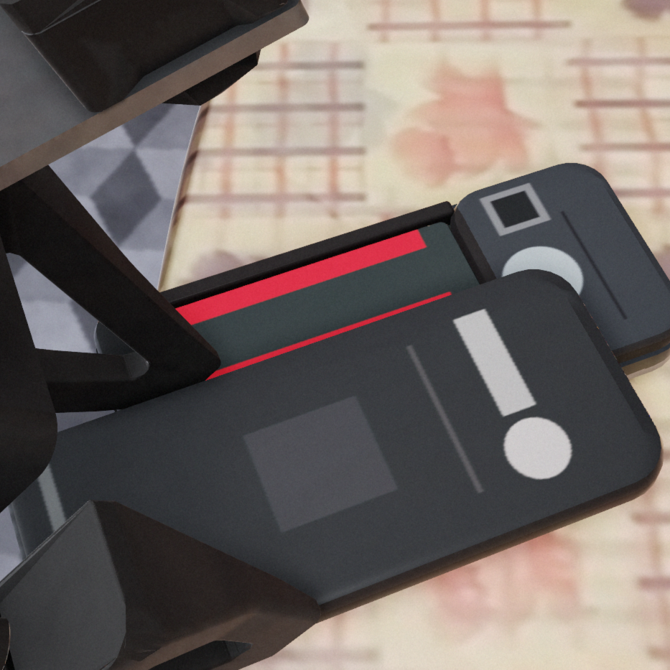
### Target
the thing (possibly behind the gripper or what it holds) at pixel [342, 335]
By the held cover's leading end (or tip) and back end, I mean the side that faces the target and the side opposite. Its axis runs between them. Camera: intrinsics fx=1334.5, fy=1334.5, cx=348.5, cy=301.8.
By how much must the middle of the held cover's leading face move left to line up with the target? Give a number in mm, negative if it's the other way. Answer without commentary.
-2.3
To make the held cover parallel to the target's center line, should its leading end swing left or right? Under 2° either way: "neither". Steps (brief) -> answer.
Leading end at (335, 472)
10 mm back along its center line: (334, 449)
If it were straight, that would be at (334, 448)
The difference has a component of 0.5 px left
At about 5.39 px/mm, that's 0.5 / 5.39 = 0.1 mm
Its back end leans asin(0.1 / 10) = 1° that way, so its leading end points right
So: neither
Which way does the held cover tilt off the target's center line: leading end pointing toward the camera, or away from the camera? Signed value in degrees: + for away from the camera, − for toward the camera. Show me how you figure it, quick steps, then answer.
Leading end at (335, 472)
10 mm back along its center line: (334, 449)
If it were straight, that would be at (334, 448)
The difference has a component of 0.4 px toward the camera
At about 4.82 px/mm, that's 0.4 / 4.82 = 0.1 mm
Its back end leans asin(0.1 / 10) = 1° that way, so its leading end points away from the camera
So: 1
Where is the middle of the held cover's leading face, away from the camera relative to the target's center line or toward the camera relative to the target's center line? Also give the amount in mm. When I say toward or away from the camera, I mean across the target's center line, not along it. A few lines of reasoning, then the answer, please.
Leading end at (335, 472), target at (342, 335)
Gap along the axis ≈ 2.6 mm
Pushed straight on, it lands at (336, 478)
Its miss has a component of 143.0 px toward the camera
Scale that way ≈ 4.38 px/mm
Offset = 143.0 / 4.38 = 32.6 mm
So: toward, 32.6 mm
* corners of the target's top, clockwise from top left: (164, 309), (446, 217), (525, 361), (224, 467)
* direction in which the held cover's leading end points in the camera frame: [0.02, 0.54, 0.84]
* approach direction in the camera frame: [0.01, 0.55, 0.84]
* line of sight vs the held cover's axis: 26°
